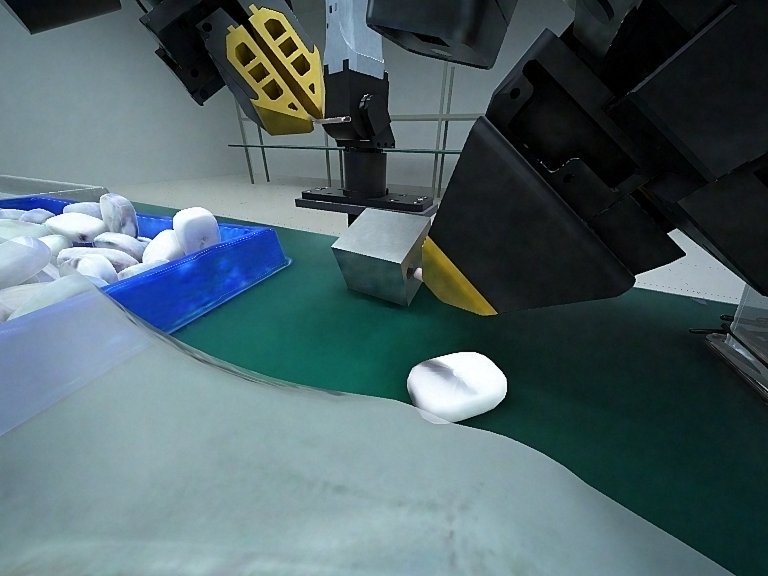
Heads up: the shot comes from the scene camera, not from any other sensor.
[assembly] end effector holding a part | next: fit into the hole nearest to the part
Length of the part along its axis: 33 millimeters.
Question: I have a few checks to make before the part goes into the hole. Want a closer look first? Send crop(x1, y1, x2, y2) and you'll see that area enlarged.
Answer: crop(360, 210, 460, 310)
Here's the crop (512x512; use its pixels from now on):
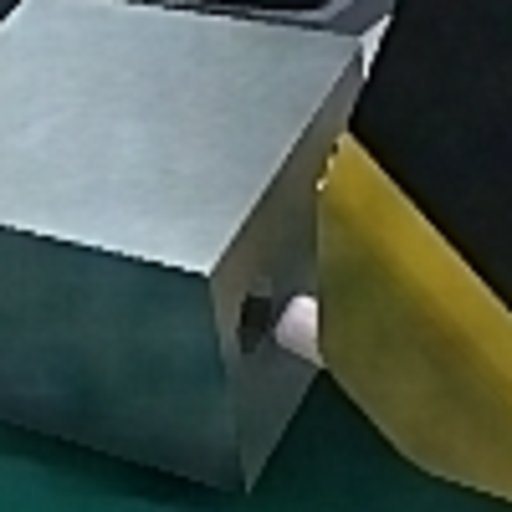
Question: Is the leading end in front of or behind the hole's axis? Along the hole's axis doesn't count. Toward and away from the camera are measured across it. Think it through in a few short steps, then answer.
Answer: Leading end at (287, 316), hole at (255, 315)
Gap along the axis ≈ 4.9 mm
Pushed straight in, it lands at (242, 305)
Its miss has a component of 15.0 px toward the viewer
Scale that way ≈ 3.63 px/mm
Offset = 15.0 / 3.63 = 4.1 mm
Final answer: in front
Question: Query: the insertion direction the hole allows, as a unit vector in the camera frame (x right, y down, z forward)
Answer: [-0.86, -0.25, 0.43]
